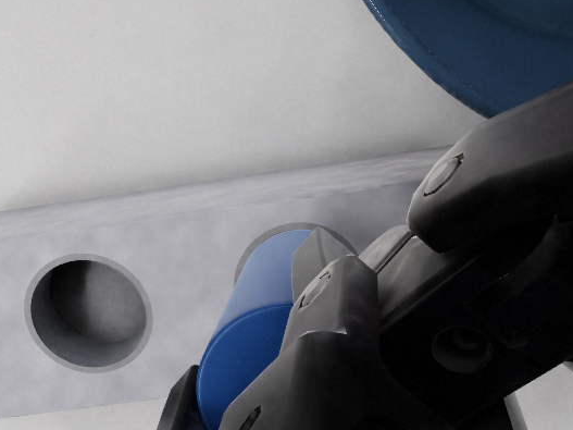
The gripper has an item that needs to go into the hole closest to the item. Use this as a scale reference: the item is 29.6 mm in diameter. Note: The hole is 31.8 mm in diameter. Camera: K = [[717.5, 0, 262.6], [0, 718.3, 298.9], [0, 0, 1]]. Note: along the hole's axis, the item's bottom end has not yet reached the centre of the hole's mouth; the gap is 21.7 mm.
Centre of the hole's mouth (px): (299, 286)
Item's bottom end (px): (301, 290)
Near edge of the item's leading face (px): (297, 229)
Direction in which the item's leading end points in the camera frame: [0.08, -0.28, 0.96]
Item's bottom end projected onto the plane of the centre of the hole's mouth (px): (299, 262)

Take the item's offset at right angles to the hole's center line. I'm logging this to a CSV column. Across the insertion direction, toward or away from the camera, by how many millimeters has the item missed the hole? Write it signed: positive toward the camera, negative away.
7

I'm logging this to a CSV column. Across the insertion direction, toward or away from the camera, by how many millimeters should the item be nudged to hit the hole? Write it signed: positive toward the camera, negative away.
-7

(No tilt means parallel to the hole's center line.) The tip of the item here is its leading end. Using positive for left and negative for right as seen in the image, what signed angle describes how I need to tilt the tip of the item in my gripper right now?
3°

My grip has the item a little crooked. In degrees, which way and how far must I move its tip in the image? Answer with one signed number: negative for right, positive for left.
3°
